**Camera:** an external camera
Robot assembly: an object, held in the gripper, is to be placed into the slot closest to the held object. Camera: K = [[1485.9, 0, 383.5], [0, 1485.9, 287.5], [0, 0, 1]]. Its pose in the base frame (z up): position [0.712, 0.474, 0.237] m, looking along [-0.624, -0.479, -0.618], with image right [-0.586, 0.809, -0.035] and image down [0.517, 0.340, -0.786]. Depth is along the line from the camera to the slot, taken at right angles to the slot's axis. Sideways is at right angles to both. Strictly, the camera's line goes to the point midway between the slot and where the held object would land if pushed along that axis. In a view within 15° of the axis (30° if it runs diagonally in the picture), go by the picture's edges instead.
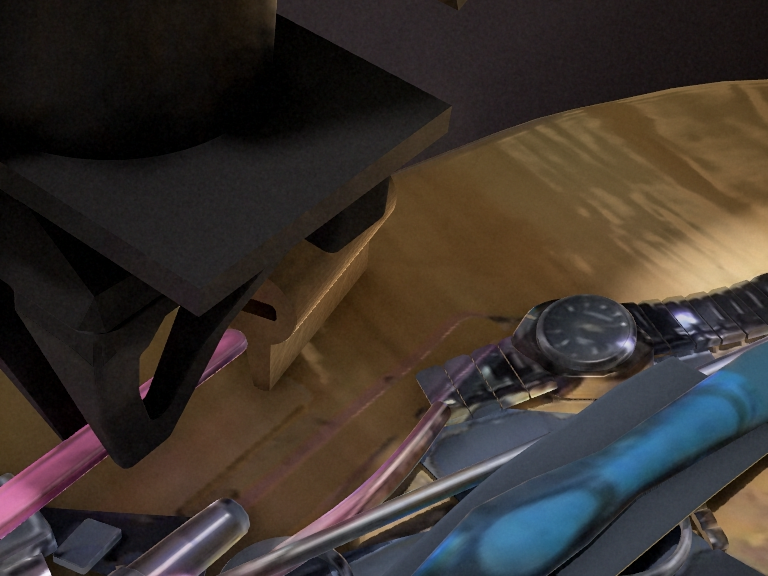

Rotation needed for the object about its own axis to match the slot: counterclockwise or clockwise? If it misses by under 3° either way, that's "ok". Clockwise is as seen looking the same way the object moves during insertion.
clockwise

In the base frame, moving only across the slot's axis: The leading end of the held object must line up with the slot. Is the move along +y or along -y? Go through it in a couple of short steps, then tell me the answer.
Move right ≈ -1.6 mm, along [-0.14, 0.81, -0.57]
Move farther from the camera ≈ 0.8 mm, along [0.10, -0.56, -0.82]
y: -1.6 × 0.81 + 0.8 × -0.56 = -1.7 mm
=> -y

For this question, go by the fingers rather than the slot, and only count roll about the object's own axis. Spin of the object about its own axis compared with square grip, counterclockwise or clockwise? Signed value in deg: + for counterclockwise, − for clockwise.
22

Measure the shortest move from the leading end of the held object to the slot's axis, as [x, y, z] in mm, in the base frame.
[0.3, -1.8, 0.2]

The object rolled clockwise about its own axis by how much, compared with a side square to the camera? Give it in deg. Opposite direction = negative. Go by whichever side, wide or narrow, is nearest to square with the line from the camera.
35

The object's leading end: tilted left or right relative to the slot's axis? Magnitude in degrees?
right, 11°

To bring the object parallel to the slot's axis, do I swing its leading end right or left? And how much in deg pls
left, 11°

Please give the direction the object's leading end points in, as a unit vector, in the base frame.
[-1.00, 0.02, -0.06]

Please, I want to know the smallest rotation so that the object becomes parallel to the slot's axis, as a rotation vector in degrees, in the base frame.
[-1, 3, 11]

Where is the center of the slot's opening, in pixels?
(253, 306)

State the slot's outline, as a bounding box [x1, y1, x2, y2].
[230, 294, 276, 321]

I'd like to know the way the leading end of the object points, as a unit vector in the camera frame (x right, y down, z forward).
[0.60, -0.46, 0.65]

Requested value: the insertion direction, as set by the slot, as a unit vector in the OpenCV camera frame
[0.44, -0.57, 0.70]

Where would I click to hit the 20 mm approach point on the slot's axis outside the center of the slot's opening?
(210, 356)

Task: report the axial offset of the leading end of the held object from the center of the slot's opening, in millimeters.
9.8 mm

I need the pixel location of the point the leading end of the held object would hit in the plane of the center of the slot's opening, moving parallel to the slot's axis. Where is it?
(259, 309)

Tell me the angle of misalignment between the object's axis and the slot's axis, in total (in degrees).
12°
